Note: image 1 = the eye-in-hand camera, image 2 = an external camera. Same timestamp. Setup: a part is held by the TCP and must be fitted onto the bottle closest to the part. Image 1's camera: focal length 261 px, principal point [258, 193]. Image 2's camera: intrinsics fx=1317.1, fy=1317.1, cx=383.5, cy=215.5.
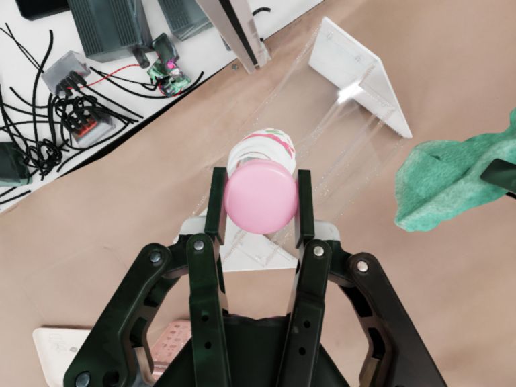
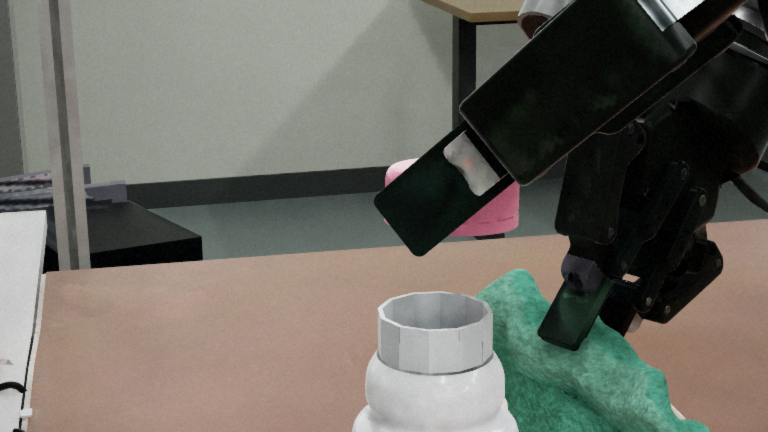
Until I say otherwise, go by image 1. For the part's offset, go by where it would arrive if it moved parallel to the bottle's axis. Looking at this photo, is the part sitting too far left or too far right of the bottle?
It's sitting too far right.
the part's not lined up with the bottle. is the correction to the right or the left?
to the left
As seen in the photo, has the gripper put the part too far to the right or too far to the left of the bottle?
It has put it too far to the right.
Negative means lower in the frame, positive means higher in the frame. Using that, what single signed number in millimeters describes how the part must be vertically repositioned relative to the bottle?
+2.5 mm
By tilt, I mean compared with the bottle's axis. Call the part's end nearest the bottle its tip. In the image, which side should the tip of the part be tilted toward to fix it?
Right
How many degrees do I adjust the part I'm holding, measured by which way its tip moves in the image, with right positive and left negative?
4°
